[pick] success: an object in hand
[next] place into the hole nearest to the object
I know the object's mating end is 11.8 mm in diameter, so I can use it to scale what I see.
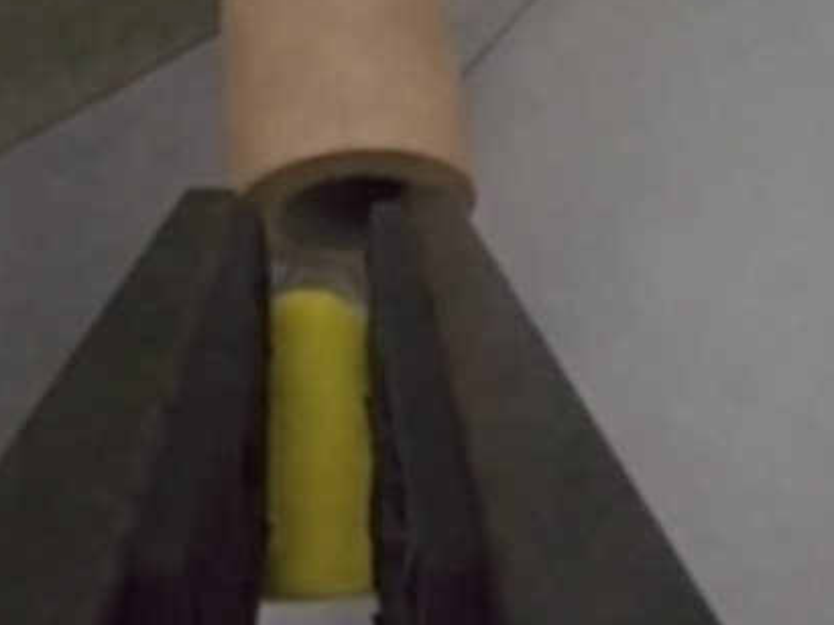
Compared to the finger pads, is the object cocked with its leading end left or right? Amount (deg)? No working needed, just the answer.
4.3 degrees left
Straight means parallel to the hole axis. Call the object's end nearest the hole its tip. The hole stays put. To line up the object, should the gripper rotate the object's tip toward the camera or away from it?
Rotate the tip 6.7° away from the camera.
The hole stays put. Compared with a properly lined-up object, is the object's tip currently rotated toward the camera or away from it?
The tip is rotated 6.7° toward the camera.
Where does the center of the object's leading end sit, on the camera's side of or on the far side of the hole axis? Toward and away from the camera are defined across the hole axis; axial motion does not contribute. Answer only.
Far side
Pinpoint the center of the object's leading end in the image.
(303, 293)
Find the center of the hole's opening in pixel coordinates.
(354, 215)
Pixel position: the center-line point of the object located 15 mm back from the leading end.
(317, 475)
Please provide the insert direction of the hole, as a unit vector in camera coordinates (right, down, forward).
[-0.07, -0.89, 0.46]
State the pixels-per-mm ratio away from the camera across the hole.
5.7
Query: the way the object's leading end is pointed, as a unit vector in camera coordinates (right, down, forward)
[-0.08, -0.93, 0.35]
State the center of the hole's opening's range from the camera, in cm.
8.6 cm
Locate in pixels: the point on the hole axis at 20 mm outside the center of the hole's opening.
(376, 443)
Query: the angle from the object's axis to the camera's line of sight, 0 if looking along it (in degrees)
71.9
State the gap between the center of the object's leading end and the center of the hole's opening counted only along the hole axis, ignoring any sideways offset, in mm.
6.5
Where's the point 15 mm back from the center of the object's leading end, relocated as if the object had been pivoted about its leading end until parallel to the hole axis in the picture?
(315, 471)
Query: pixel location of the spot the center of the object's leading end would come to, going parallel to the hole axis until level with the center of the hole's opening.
(298, 225)
